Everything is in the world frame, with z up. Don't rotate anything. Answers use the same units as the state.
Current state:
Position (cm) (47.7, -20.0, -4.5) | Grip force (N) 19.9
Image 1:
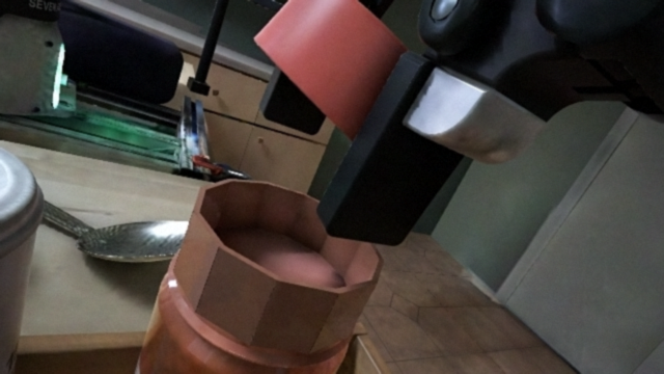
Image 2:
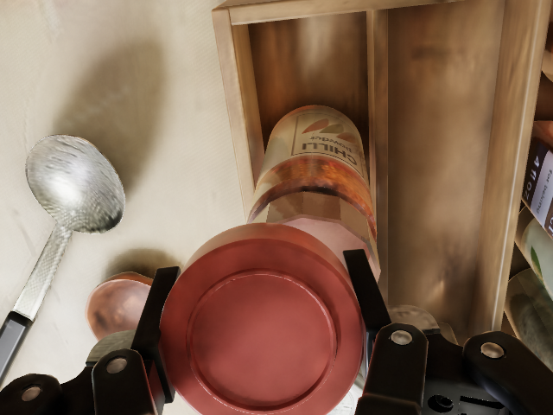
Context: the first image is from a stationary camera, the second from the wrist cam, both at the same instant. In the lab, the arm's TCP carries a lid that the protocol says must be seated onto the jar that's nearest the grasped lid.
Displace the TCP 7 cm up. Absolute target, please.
(47.7, -20.0, 2.5)
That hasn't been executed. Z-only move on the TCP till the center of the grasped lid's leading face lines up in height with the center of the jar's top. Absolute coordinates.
(47.7, -20.0, -7.2)
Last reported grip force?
19.9 N
